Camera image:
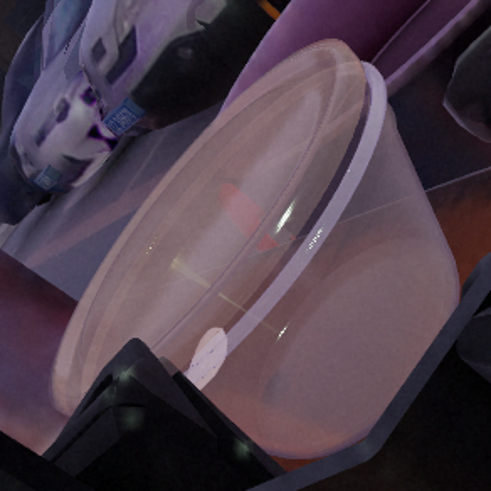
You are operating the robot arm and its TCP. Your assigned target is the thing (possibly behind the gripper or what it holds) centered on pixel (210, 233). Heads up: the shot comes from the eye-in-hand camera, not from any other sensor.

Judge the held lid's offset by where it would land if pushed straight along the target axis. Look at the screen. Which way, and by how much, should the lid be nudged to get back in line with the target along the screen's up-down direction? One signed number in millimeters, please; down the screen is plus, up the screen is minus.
-2 mm
